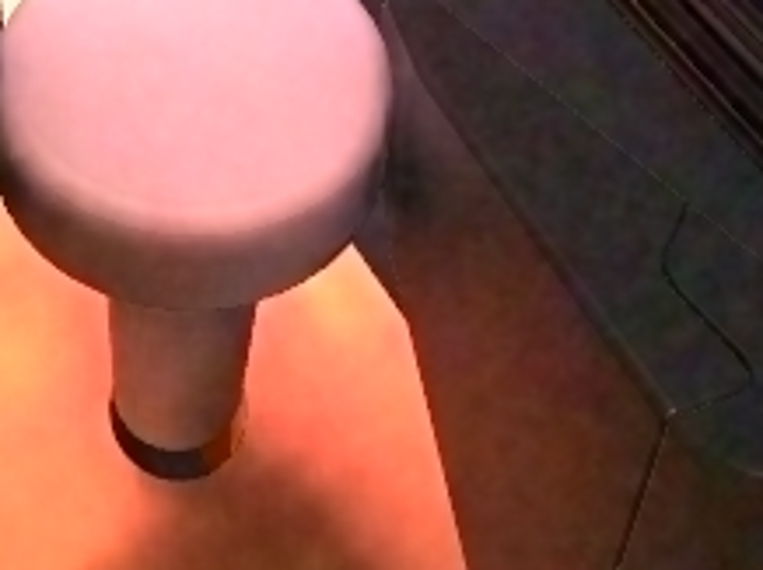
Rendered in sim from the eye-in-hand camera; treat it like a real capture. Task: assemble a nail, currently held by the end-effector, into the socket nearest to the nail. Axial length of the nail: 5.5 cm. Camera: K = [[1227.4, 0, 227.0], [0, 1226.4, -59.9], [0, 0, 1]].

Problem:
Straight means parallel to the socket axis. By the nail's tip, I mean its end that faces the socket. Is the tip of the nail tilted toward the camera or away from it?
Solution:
toward
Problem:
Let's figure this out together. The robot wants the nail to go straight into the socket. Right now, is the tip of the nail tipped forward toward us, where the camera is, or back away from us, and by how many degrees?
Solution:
Forward toward us, 7 degrees.
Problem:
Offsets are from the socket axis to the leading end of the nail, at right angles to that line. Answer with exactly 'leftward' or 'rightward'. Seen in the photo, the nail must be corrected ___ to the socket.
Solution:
rightward
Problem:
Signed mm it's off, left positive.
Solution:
0.7 mm
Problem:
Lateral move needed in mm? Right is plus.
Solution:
0.7 mm
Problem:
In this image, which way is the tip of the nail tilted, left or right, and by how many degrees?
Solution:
Right, 7 degrees
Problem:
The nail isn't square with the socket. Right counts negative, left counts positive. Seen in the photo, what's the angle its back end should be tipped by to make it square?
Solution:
-7°
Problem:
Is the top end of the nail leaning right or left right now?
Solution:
Left
